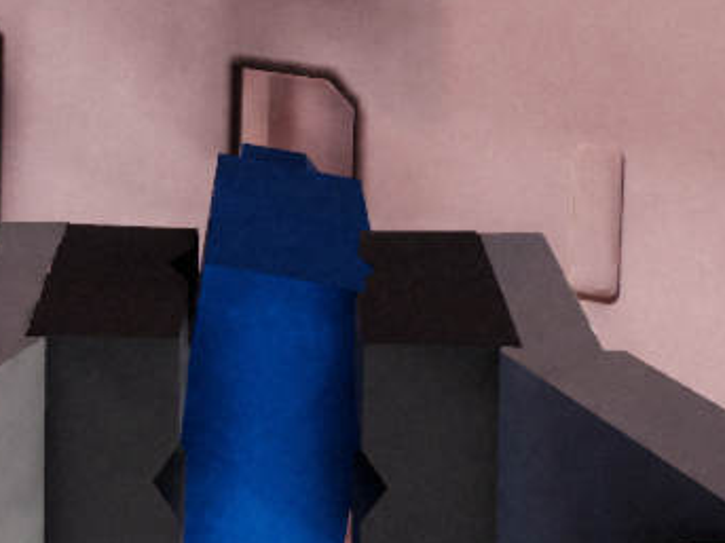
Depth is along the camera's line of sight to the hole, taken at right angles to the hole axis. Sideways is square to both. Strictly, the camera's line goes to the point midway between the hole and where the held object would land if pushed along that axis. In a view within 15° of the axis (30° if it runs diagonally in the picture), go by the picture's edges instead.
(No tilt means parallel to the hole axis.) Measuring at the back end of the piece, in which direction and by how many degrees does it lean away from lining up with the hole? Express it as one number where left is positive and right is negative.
-13.6°
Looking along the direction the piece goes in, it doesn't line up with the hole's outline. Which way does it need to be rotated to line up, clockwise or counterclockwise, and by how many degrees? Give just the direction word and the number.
counterclockwise 8.3
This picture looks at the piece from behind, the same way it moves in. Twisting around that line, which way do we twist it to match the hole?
Counterclockwise.
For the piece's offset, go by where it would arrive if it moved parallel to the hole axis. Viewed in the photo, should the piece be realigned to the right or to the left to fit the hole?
Left
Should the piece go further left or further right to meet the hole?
left
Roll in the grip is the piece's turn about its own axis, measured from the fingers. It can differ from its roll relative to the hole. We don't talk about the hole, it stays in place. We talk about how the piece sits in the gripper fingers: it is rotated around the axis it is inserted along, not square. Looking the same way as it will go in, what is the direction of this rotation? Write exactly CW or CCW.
CW
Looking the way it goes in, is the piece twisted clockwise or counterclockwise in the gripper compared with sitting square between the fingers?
It's twisted clockwise in the gripper.
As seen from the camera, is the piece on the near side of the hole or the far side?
far
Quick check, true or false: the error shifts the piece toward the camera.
False
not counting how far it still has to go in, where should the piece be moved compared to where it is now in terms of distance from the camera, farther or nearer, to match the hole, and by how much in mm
nearer, 1.5 mm
